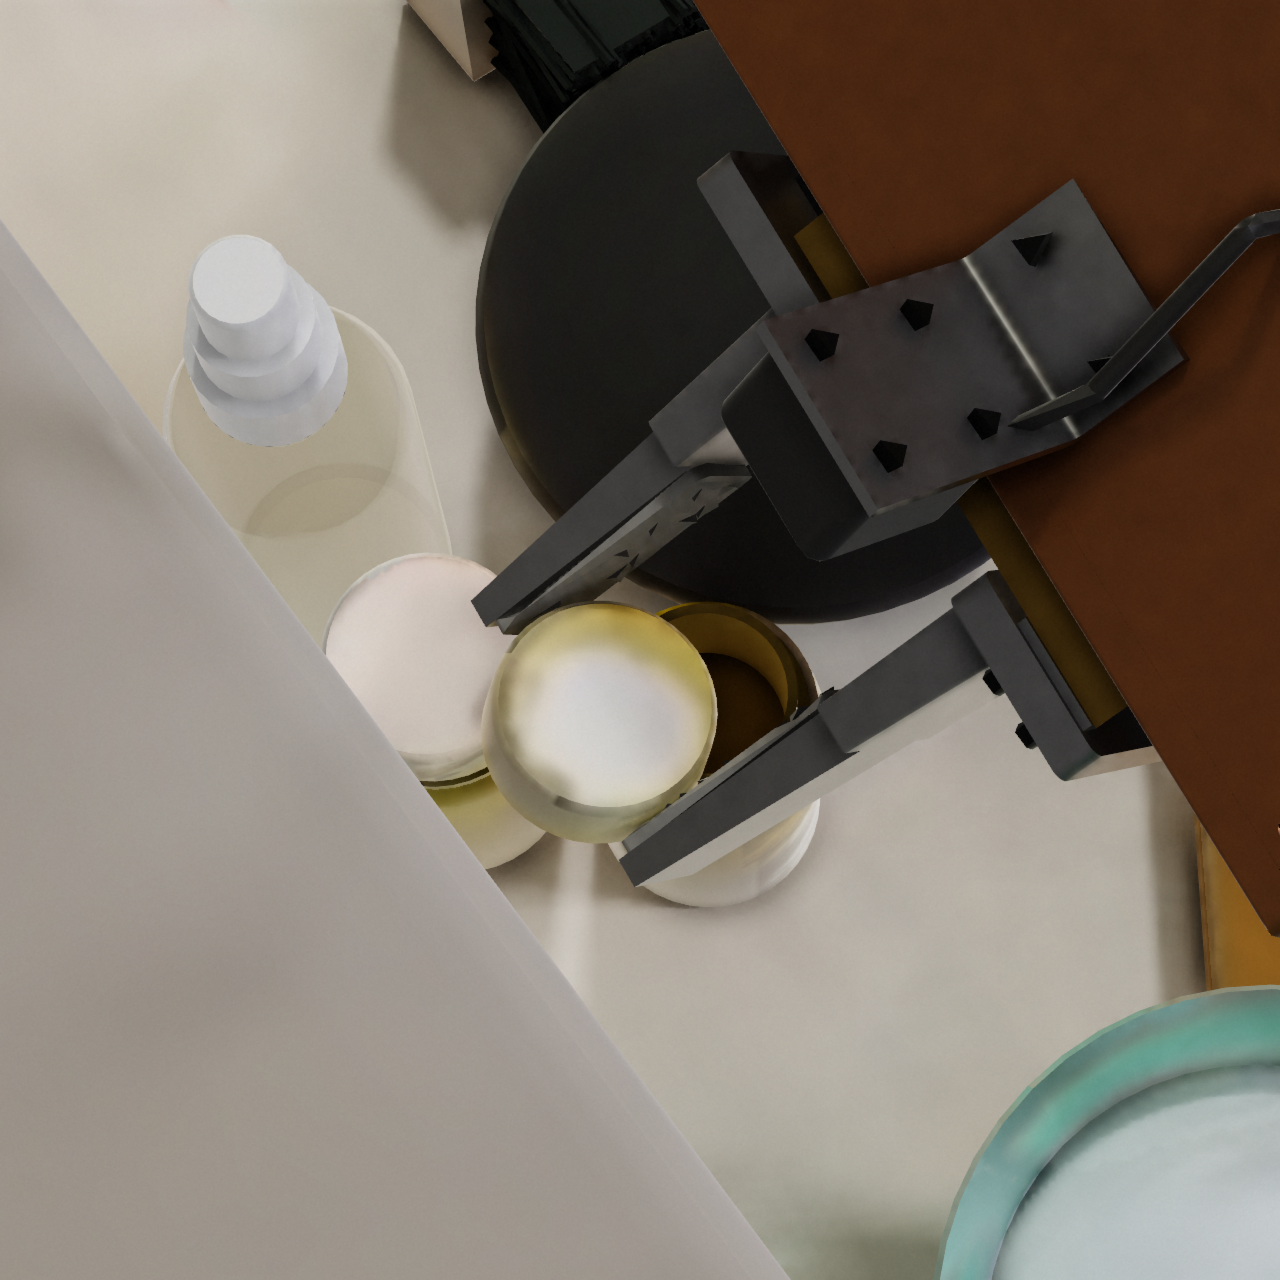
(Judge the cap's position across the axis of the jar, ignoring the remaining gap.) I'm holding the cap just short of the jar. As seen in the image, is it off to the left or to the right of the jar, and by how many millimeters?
To the left, 15.5 mm
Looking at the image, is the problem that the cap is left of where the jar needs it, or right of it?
It's left of it.
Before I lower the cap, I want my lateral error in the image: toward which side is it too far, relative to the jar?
The left.
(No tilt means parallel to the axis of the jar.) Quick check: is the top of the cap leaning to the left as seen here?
No.
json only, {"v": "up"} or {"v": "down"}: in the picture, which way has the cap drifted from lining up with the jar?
{"v": "down"}
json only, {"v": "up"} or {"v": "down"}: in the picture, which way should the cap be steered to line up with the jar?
{"v": "up"}
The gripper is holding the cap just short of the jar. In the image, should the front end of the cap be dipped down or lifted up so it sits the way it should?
up
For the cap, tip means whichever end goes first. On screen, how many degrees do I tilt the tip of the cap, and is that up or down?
5.5°, up
